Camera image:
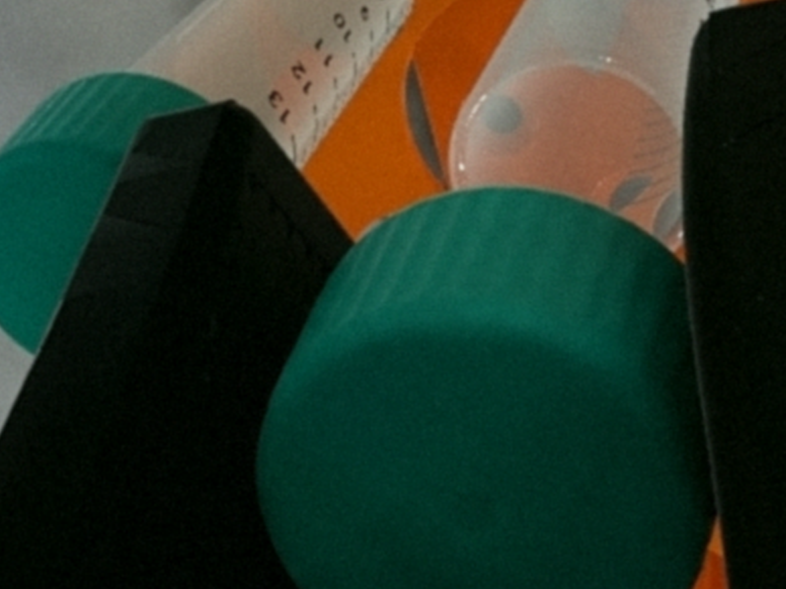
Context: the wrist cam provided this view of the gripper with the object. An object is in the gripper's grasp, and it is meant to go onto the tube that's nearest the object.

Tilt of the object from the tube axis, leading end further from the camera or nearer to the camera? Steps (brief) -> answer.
If it were straight, the object would be seen about 35° from end-on
It's seen about 31° from end-on
Its tail end leans 35 - 31 = 4° nearer to the camera, so its leading end points further from the camera
Answer: Further
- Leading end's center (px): (518, 385)
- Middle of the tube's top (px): (575, 172)
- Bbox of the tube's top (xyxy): [447, 51, 703, 286]
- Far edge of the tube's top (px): (538, 279)
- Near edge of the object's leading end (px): (585, 196)
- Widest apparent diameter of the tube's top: 261 px
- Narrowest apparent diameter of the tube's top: 233 px
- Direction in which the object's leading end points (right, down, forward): [0.21, -0.43, 0.88]
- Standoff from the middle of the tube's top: 24.2 mm
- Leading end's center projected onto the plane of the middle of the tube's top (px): (589, 177)
